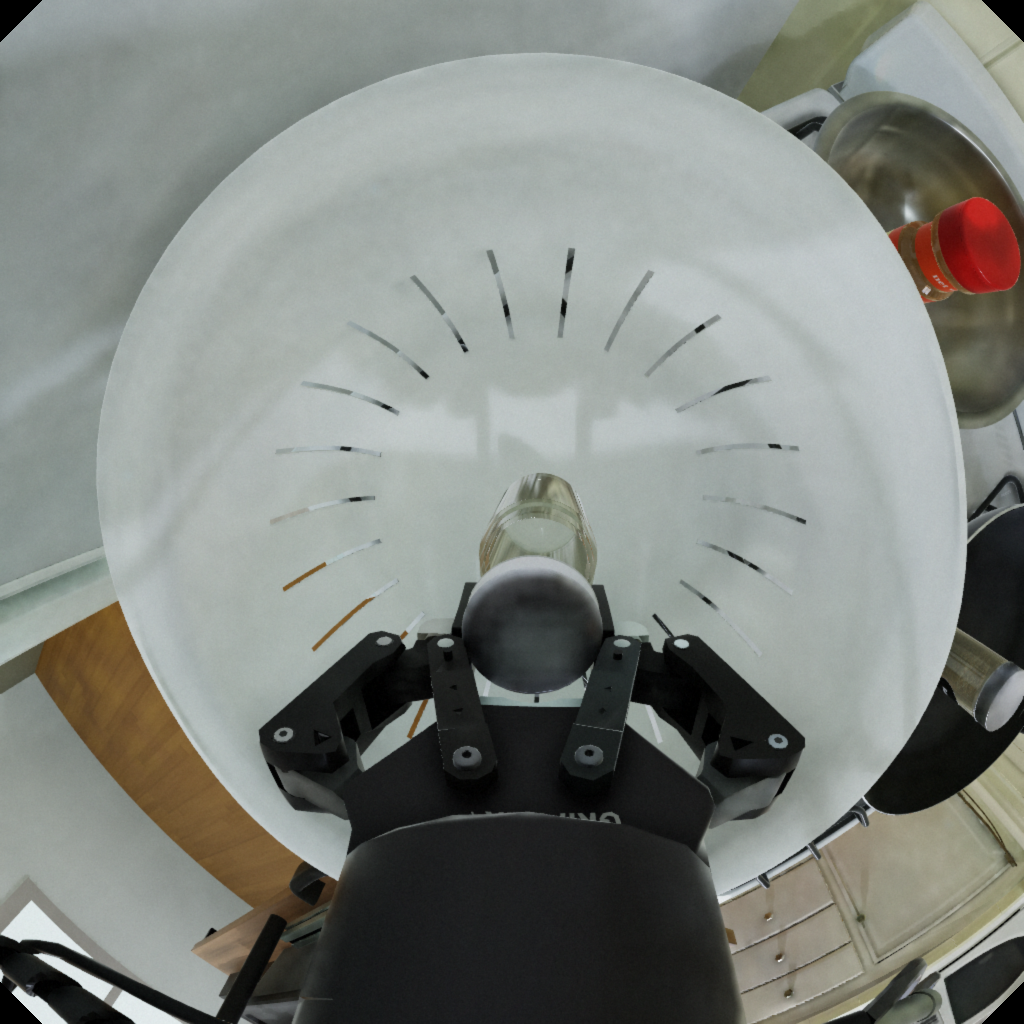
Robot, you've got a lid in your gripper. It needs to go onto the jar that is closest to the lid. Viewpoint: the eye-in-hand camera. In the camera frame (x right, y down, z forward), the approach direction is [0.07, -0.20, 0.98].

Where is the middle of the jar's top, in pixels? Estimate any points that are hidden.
[537, 569]

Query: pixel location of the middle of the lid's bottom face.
[532, 618]

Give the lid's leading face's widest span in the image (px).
132 px

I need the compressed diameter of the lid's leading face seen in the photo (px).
121 px

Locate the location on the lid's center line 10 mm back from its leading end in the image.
[532, 630]

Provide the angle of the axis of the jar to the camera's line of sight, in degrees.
19°

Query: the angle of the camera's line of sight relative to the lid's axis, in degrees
23°

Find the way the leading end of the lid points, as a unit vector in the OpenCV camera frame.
[0.06, -0.18, 0.98]

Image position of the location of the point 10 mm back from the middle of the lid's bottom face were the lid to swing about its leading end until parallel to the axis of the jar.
[531, 631]

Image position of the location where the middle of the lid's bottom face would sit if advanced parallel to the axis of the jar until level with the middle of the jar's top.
[533, 614]

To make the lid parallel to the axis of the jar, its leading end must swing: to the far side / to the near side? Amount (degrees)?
Near side, 2°

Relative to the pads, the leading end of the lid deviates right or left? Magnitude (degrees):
Right, 1°

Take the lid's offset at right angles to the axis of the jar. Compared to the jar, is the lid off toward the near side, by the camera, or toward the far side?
Toward the far side, 16.2 mm.

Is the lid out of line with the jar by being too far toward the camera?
No
